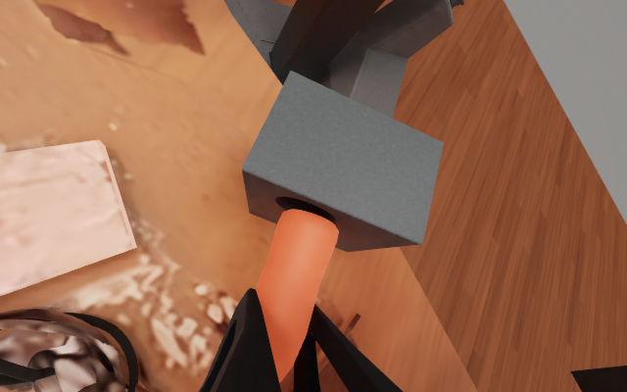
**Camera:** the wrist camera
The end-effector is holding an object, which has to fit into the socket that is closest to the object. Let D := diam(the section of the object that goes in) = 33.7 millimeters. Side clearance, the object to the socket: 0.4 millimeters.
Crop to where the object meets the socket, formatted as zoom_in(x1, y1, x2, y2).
zoom_in(190, 140, 400, 350)
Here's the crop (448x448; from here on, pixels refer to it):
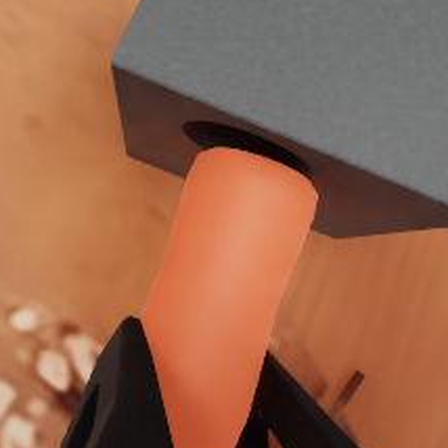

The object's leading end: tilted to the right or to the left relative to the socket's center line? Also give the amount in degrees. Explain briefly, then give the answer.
Leading end at [259, 169]
50 mm back along its center line: [190, 369]
If it were straight, that would be at [186, 368]
The difference has a component of 5.0 px to the right
At about 4.33 px/mm, that's 5.0 / 4.33 = 1.2 mm
Its rear end leans asin(1.2 / 50) = 1° that way, so its leading end points to the left
So: left, 1 deg

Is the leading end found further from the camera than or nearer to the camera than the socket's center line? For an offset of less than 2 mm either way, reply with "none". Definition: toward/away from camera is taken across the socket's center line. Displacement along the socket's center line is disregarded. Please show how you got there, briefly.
Leading end at [259, 169], socket at [246, 152]
Gap along the axis ≈ 1.4 mm
Pushed straight in, it lands at [261, 164]
Its miss has a component of 6.1 px further from the camera
Scale that way ≈ 0.94 px/mm
Offset = 6.1 / 0.94 = 6.5 mm
So: further

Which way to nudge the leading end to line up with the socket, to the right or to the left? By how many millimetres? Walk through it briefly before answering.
Leading end at [259, 169], socket at [246, 152]
Gap along the axis ≈ 1.4 mm
Pushed straight in, it lands at [261, 164]
Its miss has a component of 17.9 px to the right
Scale that way ≈ 3.92 px/mm
Offset = 17.9 / 3.92 = 4.6 mm
So: left, 4.6 mm
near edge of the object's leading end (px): [265, 155]
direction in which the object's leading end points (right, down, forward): [0.32, -0.90, 0.31]
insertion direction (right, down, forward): [0.34, -0.89, 0.31]
